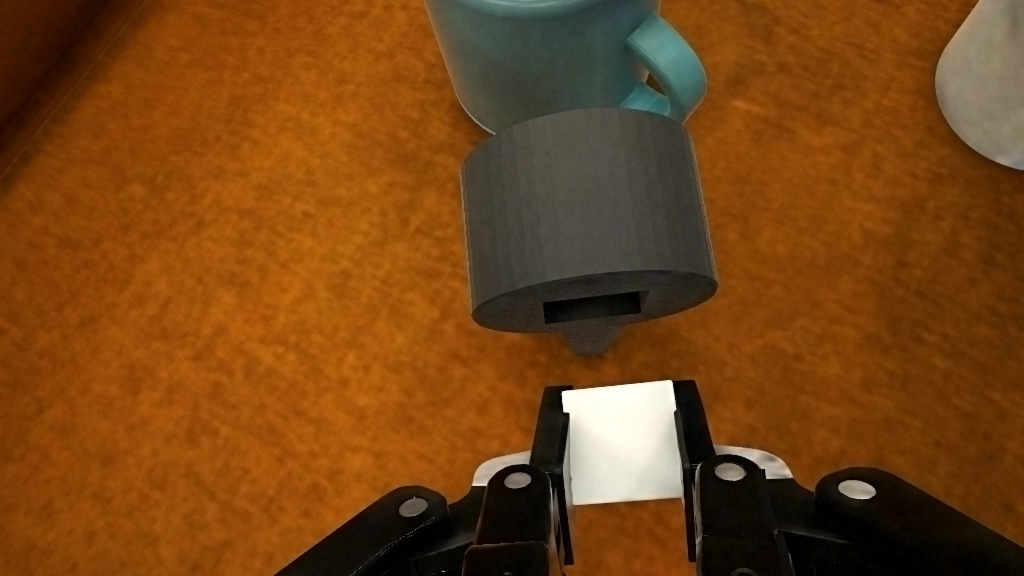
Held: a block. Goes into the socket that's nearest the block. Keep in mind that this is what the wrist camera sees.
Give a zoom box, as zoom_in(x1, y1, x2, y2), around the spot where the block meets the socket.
zoom_in(420, 190, 790, 560)
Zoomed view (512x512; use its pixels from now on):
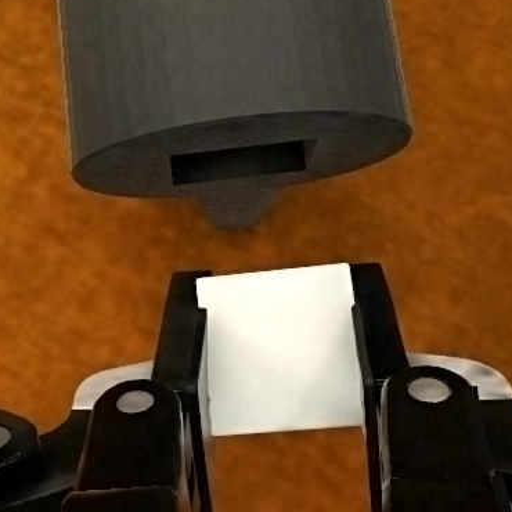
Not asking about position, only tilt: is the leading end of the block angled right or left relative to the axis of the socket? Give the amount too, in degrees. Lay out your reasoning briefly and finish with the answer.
Leading end at (274, 277)
20 mm back along its center line: (289, 398)
If it were straight, that would be at (291, 398)
The difference has a component of 1.5 px left
At about 6.11 px/mm, that's 1.5 / 6.11 = 0.2 mm
Its tail end leans asin(0.2 / 20) = 1° that way, so its leading end points right
So: 1° right
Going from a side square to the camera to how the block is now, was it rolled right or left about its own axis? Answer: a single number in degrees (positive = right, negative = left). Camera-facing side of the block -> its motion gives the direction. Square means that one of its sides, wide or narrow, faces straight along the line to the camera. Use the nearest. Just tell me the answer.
-2
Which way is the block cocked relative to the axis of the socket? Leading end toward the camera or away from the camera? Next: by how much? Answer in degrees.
1° away
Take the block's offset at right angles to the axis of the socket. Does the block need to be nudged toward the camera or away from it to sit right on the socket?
Toward it
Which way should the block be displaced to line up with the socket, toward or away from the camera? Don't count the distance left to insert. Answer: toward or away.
toward
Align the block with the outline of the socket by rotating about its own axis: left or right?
Right
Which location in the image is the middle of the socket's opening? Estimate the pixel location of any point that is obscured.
(239, 163)
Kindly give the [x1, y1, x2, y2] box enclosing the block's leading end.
[195, 262, 349, 290]
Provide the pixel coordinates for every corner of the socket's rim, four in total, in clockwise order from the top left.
(163, 156), (318, 138), (306, 170), (173, 185)
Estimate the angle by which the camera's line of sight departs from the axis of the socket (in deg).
78
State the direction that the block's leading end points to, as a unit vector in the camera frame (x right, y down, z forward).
[-0.08, -0.96, 0.26]
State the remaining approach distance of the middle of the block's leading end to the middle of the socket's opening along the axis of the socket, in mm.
19.9 mm
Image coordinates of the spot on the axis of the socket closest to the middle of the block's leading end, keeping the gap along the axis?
(254, 278)
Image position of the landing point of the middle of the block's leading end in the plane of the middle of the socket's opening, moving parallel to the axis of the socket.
(259, 164)
